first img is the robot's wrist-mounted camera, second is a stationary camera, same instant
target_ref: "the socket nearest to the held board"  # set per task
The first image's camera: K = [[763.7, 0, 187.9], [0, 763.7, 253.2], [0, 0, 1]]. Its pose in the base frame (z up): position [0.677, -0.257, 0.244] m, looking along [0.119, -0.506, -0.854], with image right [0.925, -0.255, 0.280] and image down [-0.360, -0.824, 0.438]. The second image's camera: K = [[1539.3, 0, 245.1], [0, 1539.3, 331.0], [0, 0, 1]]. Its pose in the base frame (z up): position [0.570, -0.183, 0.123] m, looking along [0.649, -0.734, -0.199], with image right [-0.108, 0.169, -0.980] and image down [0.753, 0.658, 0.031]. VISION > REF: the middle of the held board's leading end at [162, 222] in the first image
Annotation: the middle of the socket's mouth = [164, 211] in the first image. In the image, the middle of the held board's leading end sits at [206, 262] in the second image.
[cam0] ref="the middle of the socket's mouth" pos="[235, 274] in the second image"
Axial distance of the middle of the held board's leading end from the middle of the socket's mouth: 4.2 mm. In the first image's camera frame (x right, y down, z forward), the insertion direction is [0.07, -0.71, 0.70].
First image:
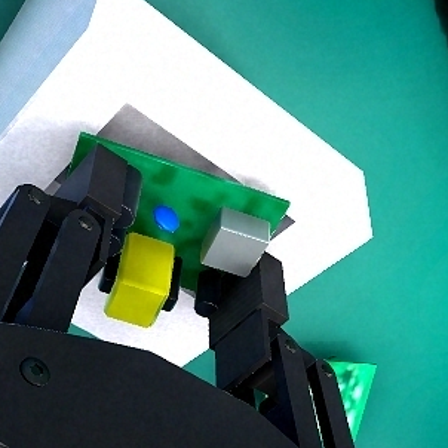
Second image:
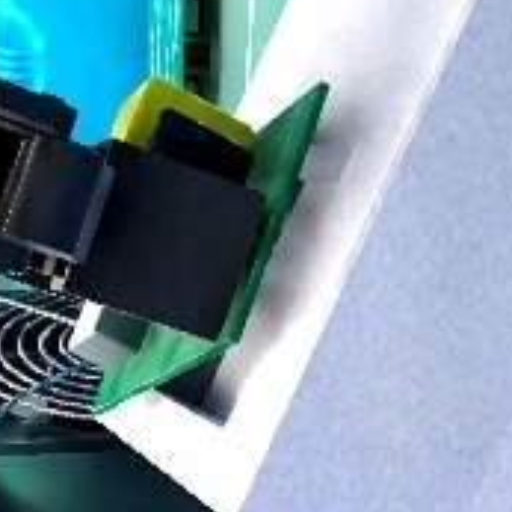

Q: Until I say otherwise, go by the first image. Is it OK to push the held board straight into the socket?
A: No. Turn the held board 20.0 degrees clockwise, as seen from its rear end. Then guide it straight in.
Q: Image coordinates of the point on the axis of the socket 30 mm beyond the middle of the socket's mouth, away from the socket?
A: [151, 308]
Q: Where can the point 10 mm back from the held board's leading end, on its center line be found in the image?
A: [157, 253]
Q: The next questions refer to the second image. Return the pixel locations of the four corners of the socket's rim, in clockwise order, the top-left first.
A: [244, 151], [358, 139], [223, 430], [136, 381]
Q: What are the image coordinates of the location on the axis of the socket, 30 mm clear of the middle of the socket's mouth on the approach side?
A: [30, 173]
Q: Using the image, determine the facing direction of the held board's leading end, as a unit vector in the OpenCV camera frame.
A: [0.85, 0.43, 0.30]
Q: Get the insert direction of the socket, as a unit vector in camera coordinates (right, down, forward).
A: [0.87, 0.41, 0.28]
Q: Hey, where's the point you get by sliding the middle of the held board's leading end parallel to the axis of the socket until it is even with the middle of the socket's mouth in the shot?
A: [234, 276]
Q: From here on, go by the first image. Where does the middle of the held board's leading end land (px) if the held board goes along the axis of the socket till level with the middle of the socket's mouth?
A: [164, 210]
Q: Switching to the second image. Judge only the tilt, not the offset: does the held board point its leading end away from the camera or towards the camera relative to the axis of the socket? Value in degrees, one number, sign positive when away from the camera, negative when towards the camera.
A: 0.9
